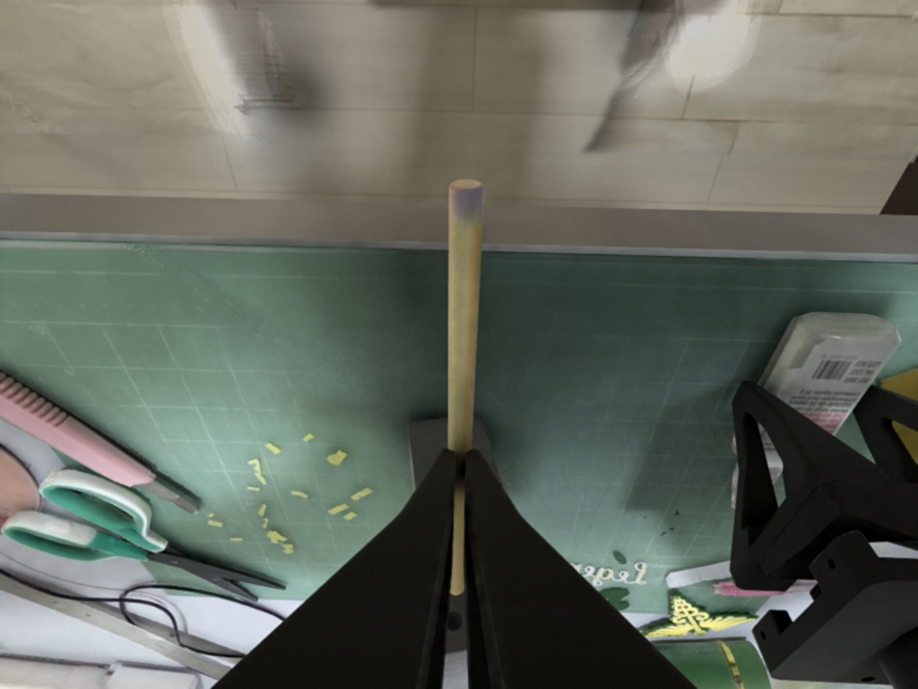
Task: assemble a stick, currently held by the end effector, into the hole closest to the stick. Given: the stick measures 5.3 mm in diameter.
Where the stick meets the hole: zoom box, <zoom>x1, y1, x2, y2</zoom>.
<zoom>380, 500, 520, 640</zoom>
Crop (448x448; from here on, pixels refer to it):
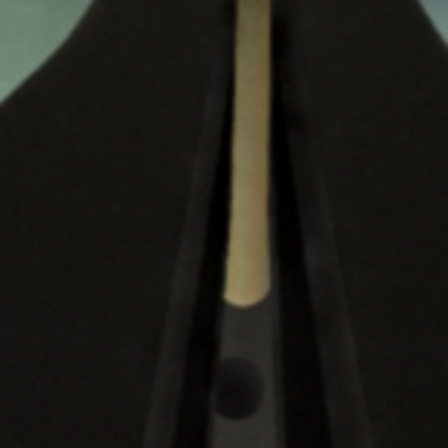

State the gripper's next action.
Shift the stick 0.001 m left and 0.002 m towards the camera. Then guide it straight in.

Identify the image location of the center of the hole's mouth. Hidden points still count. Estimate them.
[235, 388]

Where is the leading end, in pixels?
[243, 280]

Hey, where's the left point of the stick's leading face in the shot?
[215, 279]

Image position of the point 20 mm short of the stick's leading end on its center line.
[246, 172]

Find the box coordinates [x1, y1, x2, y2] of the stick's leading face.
[215, 252, 270, 308]

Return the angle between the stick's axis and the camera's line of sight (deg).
25

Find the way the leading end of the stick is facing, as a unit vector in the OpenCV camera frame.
[-0.02, 0.79, 0.61]

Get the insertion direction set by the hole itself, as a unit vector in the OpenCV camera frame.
[-0.01, 0.79, 0.61]

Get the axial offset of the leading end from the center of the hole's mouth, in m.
0.020

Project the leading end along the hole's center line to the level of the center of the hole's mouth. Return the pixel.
[241, 368]
